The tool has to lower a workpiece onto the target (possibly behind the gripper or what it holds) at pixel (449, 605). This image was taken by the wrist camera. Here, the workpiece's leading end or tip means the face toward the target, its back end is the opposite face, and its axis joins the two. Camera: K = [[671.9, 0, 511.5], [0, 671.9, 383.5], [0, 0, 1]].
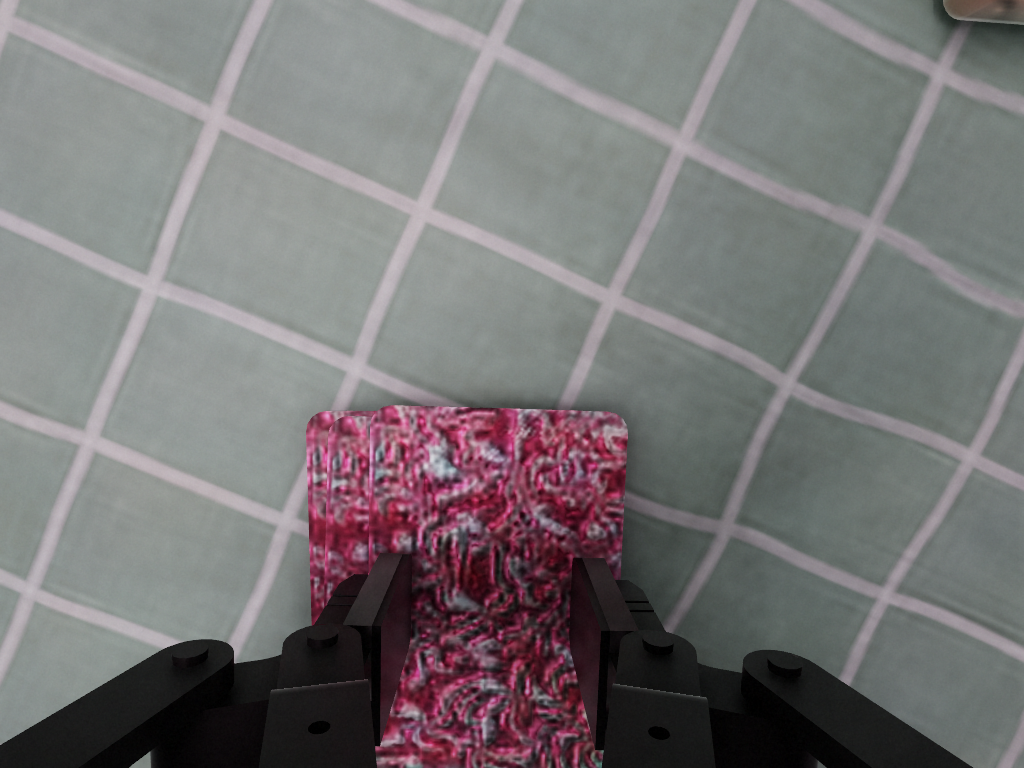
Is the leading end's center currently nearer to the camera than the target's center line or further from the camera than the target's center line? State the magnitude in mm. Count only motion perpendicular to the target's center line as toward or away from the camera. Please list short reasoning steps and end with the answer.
Leading end at [448, 595], target at [449, 605]
Gap along the axis ≈ 1.6 mm
Pushed straight on, it lands at [448, 592]
Its miss has a component of 13.7 px nearer to the camera
Scale that way ≈ 4.16 px/mm
Offset = 13.7 / 4.16 = 3.3 mm
=> 3.3 mm nearer
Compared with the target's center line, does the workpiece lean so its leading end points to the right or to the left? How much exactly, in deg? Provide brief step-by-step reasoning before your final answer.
Leading end at [448, 595]
10 mm back along its center line: [446, 614]
If it were straight, that would be at [446, 615]
The difference has a component of 0.1 px to the right
At about 4.72 px/mm, that's 0.1 / 4.72 = 0.0 mm
Its back end leans asin(0.0 / 10) = 0° that way
=> 0 degrees
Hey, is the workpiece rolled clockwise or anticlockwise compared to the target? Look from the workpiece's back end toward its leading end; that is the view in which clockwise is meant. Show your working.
Across its leading end, its midline runs from [368, 594] to [526, 595]
Matched to the target, that would run from [368, 592] to [526, 597]
So it's rolled about 2° anticlockwise
=> Anticlockwise
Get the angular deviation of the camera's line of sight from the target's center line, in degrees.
25
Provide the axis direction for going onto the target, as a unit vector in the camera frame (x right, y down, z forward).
[-0.05, -0.12, 0.99]
